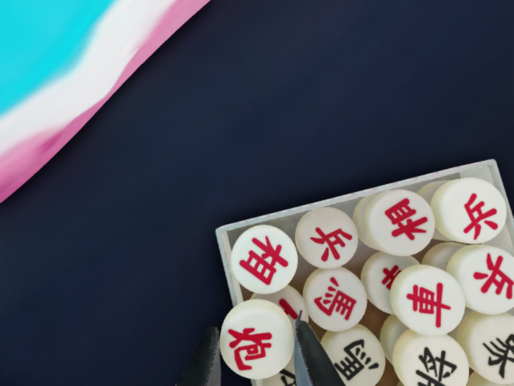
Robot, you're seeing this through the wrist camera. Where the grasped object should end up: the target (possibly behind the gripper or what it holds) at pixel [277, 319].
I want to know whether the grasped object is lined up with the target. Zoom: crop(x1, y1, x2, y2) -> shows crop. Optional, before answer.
crop(170, 216, 340, 386)
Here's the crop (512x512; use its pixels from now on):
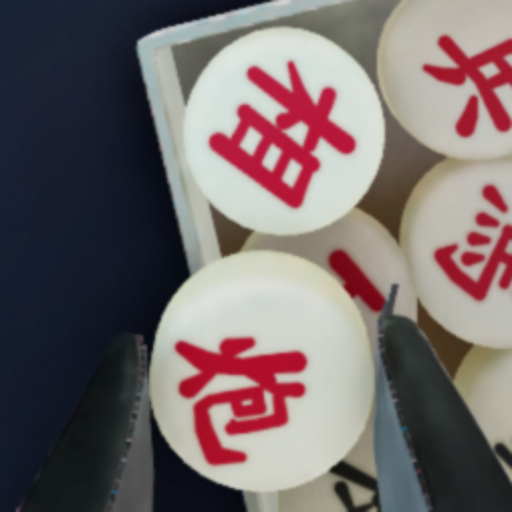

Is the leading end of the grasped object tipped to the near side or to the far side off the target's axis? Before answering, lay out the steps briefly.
If it were straight, the grasped object would be seen about 23° from end-on
It's seen about 32° from end-on
Its back end leans 32 - 23 = 9° to the far side, so its leading end points to the near side
So: near side
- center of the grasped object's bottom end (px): [261, 345]
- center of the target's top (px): [324, 311]
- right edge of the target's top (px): [417, 302]
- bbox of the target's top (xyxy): [231, 216, 418, 407]
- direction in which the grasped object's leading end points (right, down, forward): [0.00, -0.09, 1.00]
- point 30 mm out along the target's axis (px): [346, 427]
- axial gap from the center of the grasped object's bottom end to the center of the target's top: 10.3 mm
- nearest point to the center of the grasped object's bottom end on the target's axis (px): [330, 343]
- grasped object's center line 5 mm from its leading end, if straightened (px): [261, 364]
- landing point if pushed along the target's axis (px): [261, 313]
